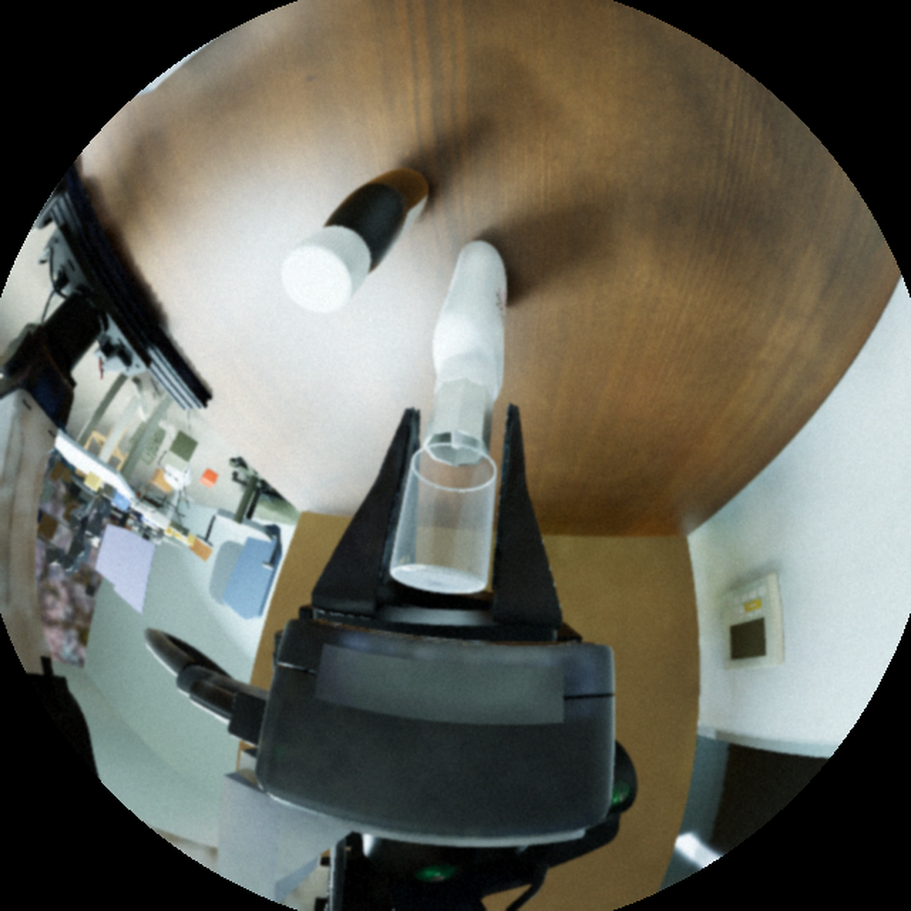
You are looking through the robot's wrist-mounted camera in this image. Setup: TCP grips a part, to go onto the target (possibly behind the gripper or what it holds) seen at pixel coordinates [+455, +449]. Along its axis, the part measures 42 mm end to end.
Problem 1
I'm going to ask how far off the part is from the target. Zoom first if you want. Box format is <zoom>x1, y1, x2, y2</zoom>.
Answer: <zoom>340, 380, 590, 630</zoom>
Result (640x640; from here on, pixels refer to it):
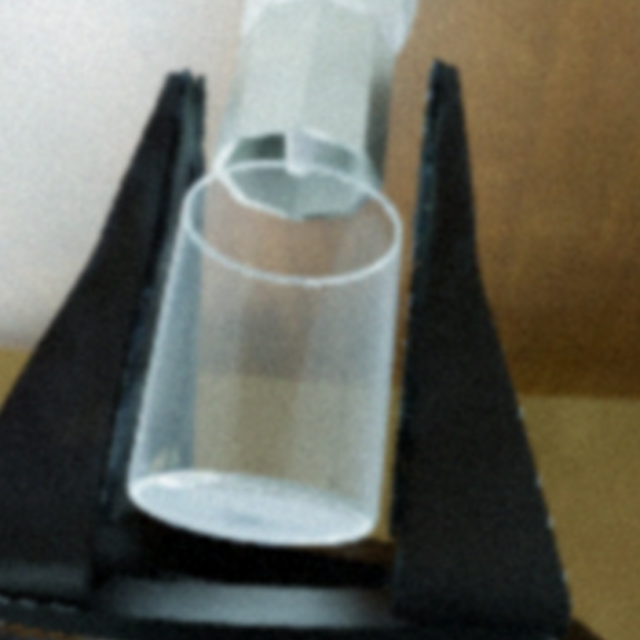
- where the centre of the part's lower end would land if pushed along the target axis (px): (301, 168)
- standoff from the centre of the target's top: 0.0100 m

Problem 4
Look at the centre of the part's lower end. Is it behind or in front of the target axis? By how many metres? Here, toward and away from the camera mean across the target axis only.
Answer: in front, 0.0023 m

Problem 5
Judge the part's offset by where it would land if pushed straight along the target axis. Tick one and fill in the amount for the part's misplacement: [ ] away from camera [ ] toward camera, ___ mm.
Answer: Toward camera, 2.3 mm
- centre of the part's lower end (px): (292, 226)
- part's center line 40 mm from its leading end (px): (252, 504)
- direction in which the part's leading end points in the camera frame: [0.12, -0.81, 0.57]

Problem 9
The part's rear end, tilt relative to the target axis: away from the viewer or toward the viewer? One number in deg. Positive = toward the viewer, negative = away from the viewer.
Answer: 3
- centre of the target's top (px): (296, 176)
